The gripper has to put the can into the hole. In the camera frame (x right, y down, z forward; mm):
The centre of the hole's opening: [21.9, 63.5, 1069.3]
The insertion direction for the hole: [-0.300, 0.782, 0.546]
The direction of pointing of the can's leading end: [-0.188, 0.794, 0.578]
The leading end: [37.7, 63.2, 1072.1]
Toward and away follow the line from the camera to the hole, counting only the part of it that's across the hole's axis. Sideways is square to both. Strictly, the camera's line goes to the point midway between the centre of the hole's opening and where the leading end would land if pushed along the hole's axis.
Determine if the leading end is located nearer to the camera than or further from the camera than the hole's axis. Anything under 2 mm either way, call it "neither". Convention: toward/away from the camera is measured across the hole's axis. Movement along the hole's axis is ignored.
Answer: further
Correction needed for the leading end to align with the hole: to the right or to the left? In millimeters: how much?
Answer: left, 14.3 mm
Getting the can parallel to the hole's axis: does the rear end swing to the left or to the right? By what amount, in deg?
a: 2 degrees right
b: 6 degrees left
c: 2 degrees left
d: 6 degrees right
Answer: d
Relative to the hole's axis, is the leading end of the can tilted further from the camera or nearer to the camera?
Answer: further
